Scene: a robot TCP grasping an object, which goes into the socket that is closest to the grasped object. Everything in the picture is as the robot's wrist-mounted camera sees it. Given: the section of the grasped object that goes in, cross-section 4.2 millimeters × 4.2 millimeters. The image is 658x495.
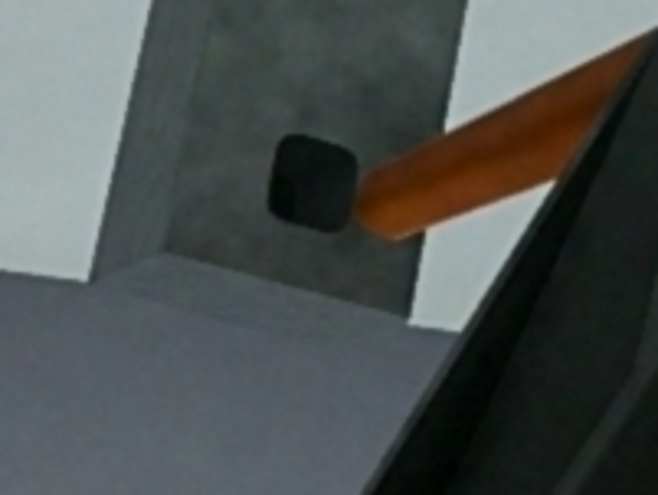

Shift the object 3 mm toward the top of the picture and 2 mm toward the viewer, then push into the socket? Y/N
No. Roll the object 14° anticlockwise, as seen from its rear end. Then make that move, and guide it straight in.
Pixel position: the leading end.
[381, 205]
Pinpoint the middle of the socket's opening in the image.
[313, 183]
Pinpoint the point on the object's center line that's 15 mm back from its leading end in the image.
[482, 161]
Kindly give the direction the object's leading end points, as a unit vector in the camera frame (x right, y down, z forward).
[-0.44, 0.28, 0.85]
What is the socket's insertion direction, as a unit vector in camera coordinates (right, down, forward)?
[-0.44, 0.26, 0.86]
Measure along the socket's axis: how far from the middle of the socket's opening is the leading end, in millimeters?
4 mm
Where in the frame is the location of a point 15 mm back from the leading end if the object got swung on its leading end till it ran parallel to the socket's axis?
[481, 166]
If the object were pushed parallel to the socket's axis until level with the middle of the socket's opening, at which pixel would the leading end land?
[355, 215]
